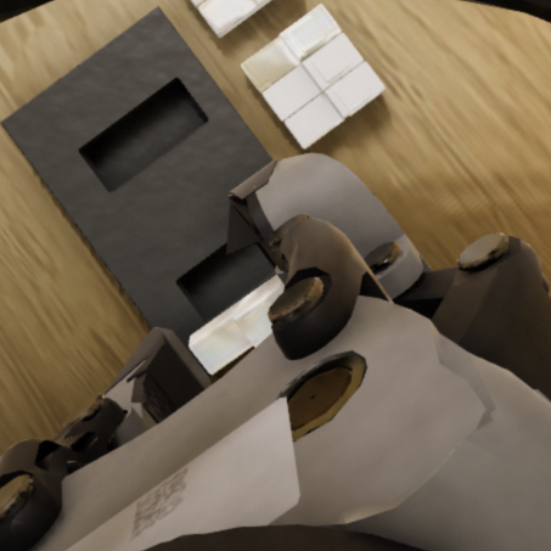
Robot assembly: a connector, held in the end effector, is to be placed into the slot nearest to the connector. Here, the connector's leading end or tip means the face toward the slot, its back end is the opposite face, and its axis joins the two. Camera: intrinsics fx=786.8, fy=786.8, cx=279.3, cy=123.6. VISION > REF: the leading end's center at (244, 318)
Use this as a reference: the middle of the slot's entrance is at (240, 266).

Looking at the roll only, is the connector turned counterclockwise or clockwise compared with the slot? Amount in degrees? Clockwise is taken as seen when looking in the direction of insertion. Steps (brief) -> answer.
Across its leading end, its midline runs from (200, 350) to (289, 287)
Matched to the slot, that would run from (200, 351) to (288, 286)
So it's rolled about 1° clockwise
Answer: 1° clockwise
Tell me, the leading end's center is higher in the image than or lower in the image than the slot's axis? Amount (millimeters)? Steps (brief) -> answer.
Leading end at (244, 318), slot at (240, 266)
Gap along the axis ≈ 5.6 mm
Pushed straight in, it lands at (245, 313)
Its miss has a component of 48.0 px toward the bottom of the picture
Scale that way ≈ 4.16 px/mm
Offset = 48.0 / 4.16 = 11.5 mm
Answer: 11.5 mm lower
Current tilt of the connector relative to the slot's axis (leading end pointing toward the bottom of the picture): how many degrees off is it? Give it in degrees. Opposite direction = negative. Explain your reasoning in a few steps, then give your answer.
Leading end at (244, 318)
10 mm back along its center line: (246, 336)
If it were straight, that would be at (243, 328)
The difference has a component of 7.7 px toward the bottom of the picture
At about 4.54 px/mm, that's 7.7 / 4.54 = 1.7 mm
Its back end leans asin(1.7 / 10) = 10° that way, so its leading end points toward the top of the picture
Answer: -10
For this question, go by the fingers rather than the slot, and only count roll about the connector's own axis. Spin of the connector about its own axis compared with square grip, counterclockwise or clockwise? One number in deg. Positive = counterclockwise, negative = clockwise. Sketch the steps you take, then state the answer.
Across its leading end, its midline runs from (200, 350) to (289, 287)
Square in the fingers, that would run from (200, 350) to (289, 286)
So it's rolled about 1° clockwise
Answer: -1
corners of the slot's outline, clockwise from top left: (174, 281), (274, 206), (307, 250), (207, 325)
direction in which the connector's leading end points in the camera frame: [-0.07, -0.14, 0.99]
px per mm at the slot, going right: 4.1
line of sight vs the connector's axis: 22°
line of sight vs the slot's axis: 9°
